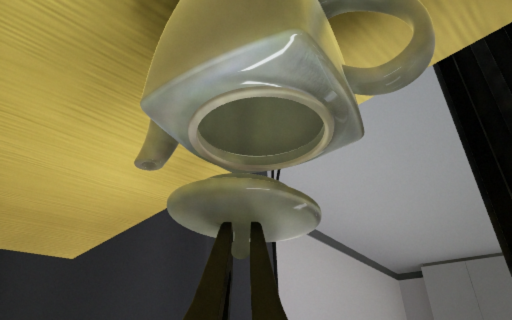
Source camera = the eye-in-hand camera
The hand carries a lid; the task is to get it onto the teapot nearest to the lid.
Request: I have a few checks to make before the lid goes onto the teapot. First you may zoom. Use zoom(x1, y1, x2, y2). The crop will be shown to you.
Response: zoom(110, 0, 420, 310)
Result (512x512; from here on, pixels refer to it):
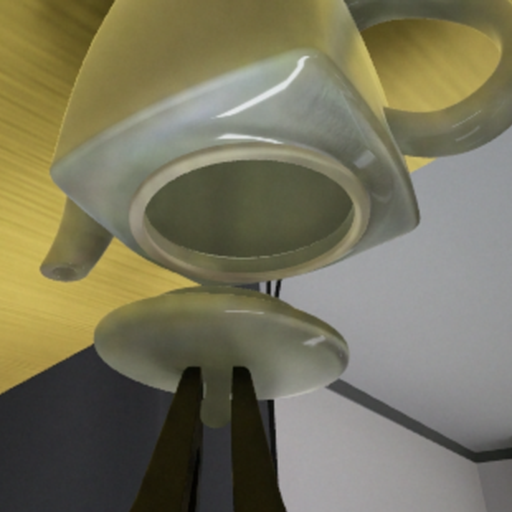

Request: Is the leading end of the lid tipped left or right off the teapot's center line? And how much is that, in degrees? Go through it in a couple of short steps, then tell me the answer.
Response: Leading end at [224, 323]
20 mm back along its center line: [216, 408]
If it were straight, that would be at [225, 409]
The difference has a component of 8.6 px left
At about 4.63 px/mm, that's 8.6 / 4.63 = 1.9 mm
Its tail end leans asin(1.9 / 20) = 5° that way, so its leading end points right
=> right, 5°

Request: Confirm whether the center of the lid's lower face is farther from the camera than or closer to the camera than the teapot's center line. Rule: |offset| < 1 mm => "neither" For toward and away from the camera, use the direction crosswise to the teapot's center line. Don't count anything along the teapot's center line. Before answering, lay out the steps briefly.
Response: Leading end at [224, 323], teapot at [249, 228]
Gap along the axis ≈ 9.2 mm
Pushed straight on, it lands at [223, 288]
Its miss has a component of 58.8 px farther from the camera
Scale that way ≈ 2.24 px/mm
Offset = 58.8 / 2.24 = 26.2 mm
=> farther
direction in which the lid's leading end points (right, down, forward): [0.07, -0.86, 0.50]
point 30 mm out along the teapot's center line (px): [255, 372]
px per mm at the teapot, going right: 5.0
